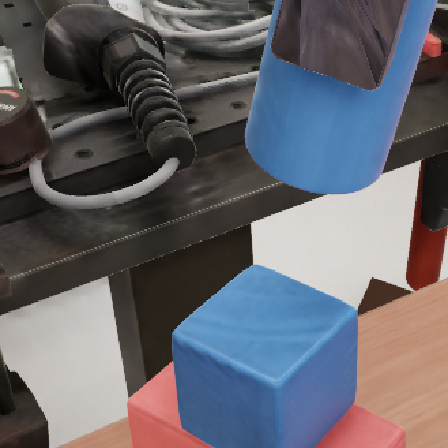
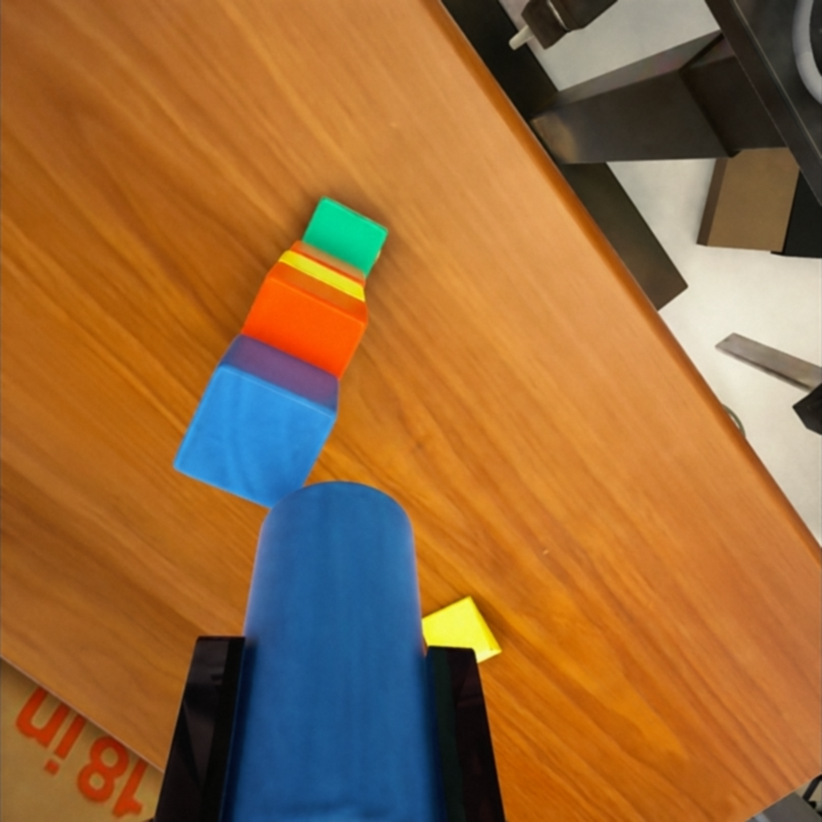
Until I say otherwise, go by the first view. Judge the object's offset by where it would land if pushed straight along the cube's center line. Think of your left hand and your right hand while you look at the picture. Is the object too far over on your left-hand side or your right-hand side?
It's too far over on the right-hand side.
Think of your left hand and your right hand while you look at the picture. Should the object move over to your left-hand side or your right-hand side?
It should move over to the left-hand side.
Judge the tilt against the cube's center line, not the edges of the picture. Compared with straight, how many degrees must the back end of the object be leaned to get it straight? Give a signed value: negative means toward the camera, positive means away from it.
+3°
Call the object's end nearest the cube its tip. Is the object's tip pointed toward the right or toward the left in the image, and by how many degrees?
Toward the left, 12°
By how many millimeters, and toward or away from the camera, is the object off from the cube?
18 mm away from the camera.
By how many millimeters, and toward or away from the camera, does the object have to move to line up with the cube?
18 mm toward the camera.
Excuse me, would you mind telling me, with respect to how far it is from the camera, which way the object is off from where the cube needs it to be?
Too far from the camera
